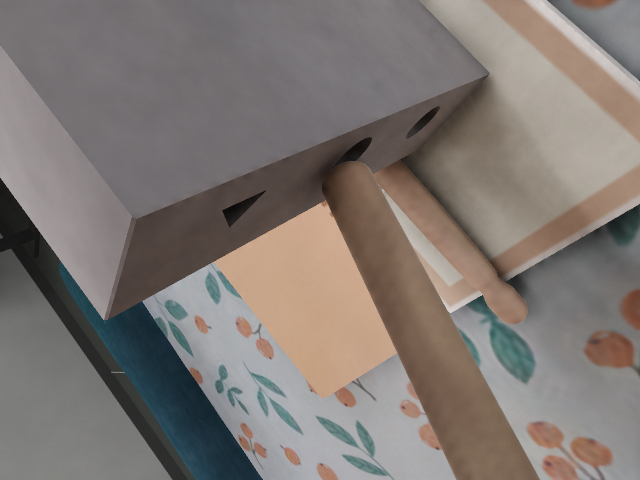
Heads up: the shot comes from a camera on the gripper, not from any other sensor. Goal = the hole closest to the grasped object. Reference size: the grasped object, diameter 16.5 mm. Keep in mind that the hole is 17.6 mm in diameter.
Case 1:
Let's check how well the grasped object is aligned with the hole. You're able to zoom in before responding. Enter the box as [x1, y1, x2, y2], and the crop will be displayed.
[240, 60, 480, 300]
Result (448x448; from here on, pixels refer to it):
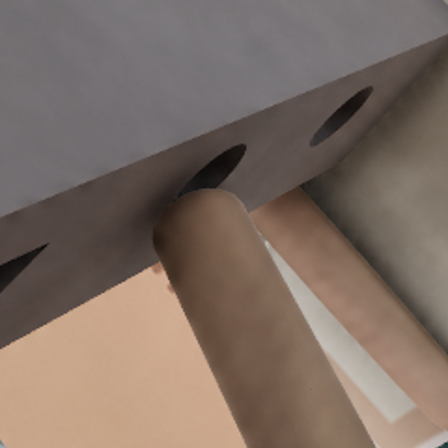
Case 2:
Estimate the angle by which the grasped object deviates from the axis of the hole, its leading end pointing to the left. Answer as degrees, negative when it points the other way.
-11.3
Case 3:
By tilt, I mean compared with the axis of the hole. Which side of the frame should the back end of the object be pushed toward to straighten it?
Right
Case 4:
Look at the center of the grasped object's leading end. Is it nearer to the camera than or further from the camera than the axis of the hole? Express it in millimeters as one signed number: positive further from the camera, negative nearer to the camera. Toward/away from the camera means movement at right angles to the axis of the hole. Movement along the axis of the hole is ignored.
-4.9
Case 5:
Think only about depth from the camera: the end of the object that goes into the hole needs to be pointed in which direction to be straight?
Toward the camera
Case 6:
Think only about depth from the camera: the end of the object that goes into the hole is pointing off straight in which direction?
Away from the camera
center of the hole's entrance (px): [207, 180]
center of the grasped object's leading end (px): [189, 208]
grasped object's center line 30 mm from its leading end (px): [262, 353]
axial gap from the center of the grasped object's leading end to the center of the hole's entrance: 2.7 mm
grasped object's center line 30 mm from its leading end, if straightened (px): [306, 342]
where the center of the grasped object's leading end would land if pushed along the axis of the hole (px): [179, 197]
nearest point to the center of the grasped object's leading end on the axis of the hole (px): [217, 191]
